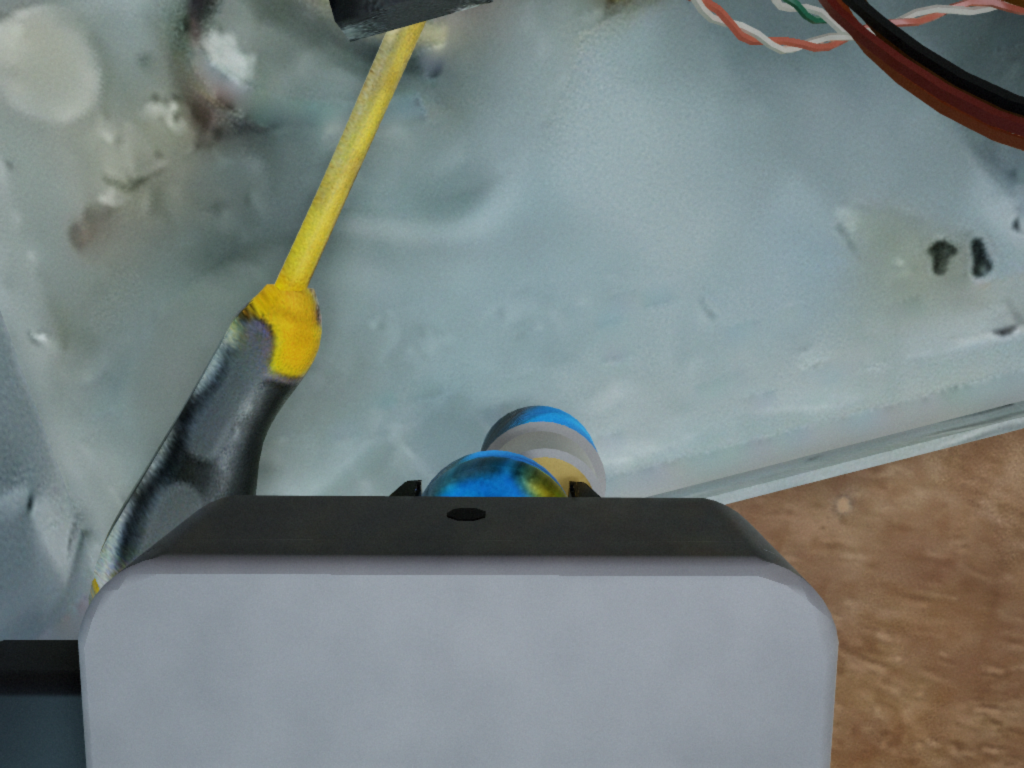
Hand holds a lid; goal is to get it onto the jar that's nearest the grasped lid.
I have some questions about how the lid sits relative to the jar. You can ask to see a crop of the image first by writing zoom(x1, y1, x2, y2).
zoom(360, 340, 780, 760)
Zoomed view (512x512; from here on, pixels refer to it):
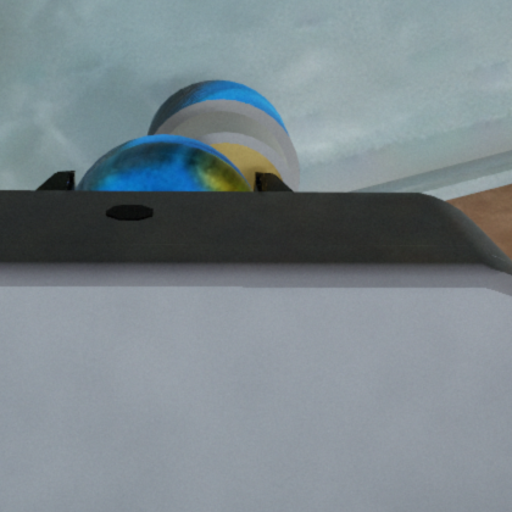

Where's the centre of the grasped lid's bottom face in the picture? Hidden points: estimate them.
[163, 231]

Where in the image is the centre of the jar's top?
[224, 204]

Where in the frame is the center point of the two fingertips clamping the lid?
[165, 180]

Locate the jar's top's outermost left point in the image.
[149, 207]

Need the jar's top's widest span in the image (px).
149

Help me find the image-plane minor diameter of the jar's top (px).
140

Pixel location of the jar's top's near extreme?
[221, 131]

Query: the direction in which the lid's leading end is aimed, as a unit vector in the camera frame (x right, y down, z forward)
[-0.02, -0.01, 1.00]

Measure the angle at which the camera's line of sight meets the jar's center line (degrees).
18

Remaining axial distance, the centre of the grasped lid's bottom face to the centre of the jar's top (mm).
11.6 mm

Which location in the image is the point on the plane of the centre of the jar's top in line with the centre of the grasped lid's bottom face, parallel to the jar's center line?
[164, 209]

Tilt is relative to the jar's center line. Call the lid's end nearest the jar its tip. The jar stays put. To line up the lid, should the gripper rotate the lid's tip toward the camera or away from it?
Rotate the tip 9° toward the camera.

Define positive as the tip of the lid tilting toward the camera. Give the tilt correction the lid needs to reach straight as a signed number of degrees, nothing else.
9

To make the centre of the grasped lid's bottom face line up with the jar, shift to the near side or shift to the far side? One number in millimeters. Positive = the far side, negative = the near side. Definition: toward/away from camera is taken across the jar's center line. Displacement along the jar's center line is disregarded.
-0.4
